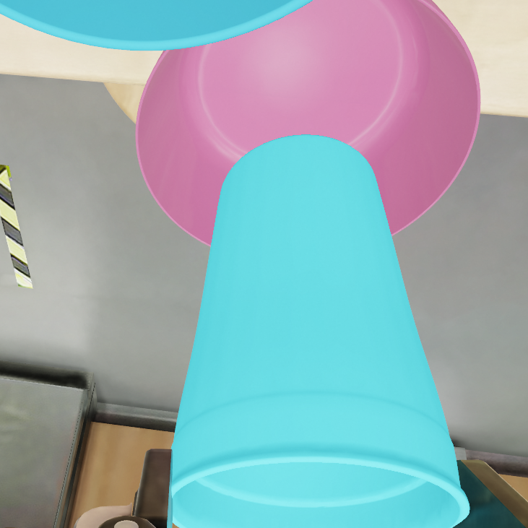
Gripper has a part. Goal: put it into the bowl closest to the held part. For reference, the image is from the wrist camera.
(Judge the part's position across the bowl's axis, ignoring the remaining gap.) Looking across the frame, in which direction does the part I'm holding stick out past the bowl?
To the left.
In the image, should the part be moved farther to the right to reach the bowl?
Yes
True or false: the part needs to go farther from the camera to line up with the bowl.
False
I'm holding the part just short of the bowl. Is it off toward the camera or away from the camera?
It's off away from the camera.
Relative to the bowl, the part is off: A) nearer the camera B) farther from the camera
B
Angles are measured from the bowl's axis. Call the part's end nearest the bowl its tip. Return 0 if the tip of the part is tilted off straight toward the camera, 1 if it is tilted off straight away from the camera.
0
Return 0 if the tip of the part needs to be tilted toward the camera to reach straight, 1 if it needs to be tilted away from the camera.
1
